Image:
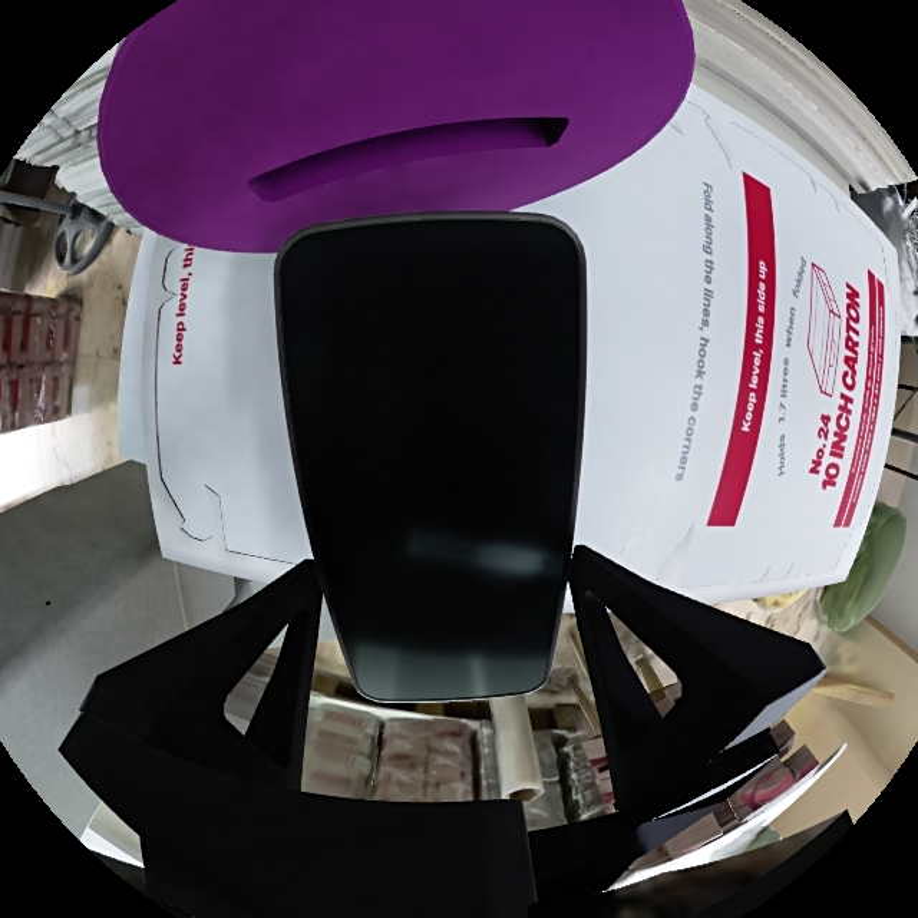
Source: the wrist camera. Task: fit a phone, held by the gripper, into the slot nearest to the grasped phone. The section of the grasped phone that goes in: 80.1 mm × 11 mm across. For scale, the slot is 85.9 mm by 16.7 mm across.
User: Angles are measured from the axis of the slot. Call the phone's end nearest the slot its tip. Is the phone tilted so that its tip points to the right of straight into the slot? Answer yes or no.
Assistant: yes

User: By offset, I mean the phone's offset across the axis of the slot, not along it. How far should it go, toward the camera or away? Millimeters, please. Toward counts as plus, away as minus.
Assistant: +1.8 mm

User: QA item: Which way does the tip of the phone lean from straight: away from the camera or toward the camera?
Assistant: The tip leans 4° toward the camera.

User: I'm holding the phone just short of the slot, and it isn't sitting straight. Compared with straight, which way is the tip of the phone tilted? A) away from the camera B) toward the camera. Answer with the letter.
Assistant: B
